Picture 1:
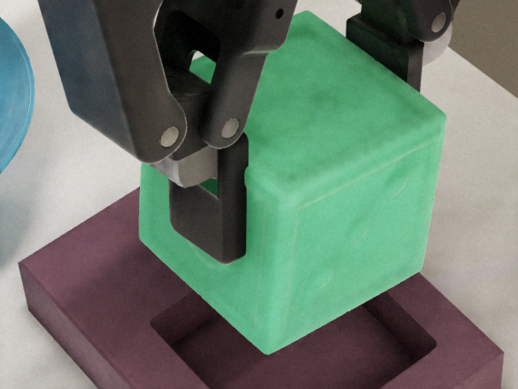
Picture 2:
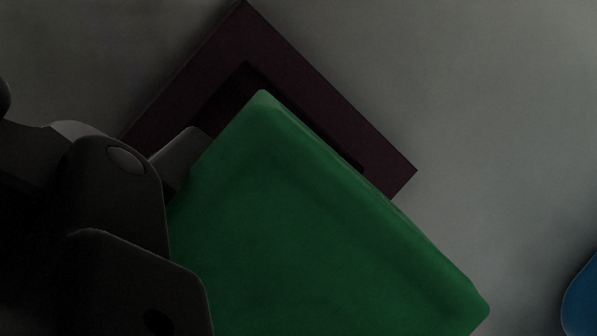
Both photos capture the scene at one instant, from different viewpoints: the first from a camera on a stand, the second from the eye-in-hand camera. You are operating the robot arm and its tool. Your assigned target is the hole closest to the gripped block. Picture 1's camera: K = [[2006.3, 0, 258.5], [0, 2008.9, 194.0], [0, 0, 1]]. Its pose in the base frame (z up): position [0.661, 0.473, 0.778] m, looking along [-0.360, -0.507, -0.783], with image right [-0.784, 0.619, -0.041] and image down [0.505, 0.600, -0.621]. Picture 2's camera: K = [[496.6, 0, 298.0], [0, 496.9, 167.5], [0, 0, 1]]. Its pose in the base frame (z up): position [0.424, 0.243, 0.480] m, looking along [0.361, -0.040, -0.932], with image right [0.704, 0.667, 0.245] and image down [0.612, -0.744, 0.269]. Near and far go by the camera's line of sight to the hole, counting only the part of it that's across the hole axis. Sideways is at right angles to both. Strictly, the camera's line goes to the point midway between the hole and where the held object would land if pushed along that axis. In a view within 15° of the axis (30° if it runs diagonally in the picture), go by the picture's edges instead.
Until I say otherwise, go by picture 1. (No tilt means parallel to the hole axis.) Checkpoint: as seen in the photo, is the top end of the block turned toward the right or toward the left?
right
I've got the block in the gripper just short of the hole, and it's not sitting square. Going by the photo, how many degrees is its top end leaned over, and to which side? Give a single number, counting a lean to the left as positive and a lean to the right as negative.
-6°
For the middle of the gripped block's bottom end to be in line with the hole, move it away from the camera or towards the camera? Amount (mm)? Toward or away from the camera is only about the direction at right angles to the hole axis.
towards, 1 mm
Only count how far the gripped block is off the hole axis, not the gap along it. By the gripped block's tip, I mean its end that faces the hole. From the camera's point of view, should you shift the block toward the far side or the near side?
The near side
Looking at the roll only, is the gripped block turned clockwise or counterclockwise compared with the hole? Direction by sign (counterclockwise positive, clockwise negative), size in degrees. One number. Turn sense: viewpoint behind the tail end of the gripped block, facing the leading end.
1
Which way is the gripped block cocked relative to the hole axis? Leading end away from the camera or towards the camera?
towards
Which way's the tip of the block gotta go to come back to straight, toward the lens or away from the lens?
Away
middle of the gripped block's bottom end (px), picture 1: (279, 255)
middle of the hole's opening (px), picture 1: (292, 333)
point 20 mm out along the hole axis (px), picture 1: (290, 290)
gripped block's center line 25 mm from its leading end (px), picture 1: (285, 183)
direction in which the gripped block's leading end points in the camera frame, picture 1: [-0.05, 0.75, 0.66]
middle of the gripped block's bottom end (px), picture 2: (270, 228)
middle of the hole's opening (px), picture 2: (252, 181)
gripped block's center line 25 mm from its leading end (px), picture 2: (270, 265)
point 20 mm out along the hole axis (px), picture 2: (262, 201)
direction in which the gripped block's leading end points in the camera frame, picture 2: [-0.06, -0.21, 0.98]
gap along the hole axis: 34 mm
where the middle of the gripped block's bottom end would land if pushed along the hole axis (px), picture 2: (250, 188)
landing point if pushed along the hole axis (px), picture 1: (283, 330)
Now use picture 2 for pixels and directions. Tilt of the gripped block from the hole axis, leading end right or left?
right
